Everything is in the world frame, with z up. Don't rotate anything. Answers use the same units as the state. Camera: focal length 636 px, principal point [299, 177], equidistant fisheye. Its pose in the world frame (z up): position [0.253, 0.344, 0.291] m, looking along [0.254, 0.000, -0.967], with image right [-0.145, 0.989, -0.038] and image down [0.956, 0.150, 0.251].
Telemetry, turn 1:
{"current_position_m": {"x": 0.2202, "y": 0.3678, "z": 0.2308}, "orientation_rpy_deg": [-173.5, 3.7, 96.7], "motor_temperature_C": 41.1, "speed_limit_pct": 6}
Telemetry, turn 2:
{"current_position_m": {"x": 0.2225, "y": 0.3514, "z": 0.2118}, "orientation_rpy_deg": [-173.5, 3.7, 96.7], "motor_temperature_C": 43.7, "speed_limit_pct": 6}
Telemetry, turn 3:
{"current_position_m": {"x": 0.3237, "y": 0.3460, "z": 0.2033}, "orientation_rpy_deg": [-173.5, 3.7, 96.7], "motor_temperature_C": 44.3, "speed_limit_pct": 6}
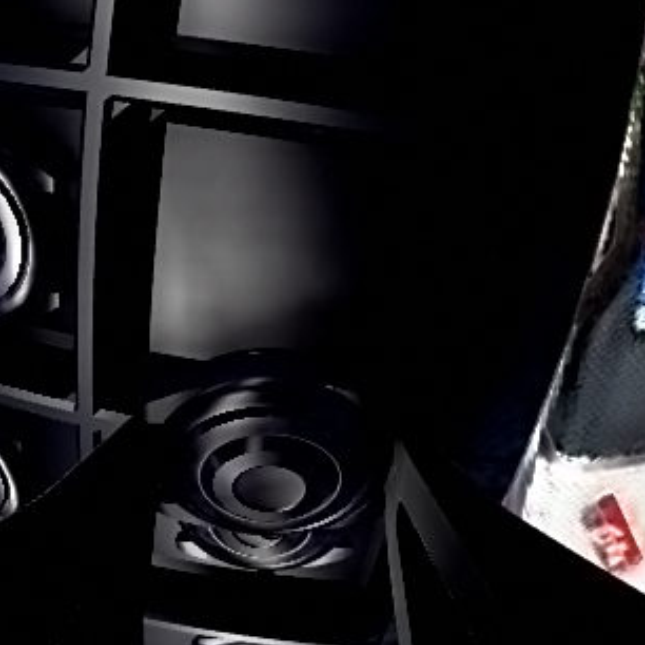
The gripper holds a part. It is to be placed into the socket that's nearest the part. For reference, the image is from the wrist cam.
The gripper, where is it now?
{"x": 0.3237, "y": 0.3460, "z": 0.2033}
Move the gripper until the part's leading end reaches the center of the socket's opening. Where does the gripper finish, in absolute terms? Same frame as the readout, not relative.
{"x": 0.3020, "y": 0.3468, "z": 0.1972}
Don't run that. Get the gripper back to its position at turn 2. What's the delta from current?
{"x": -0.1012, "y": 0.0054, "z": 0.0085}
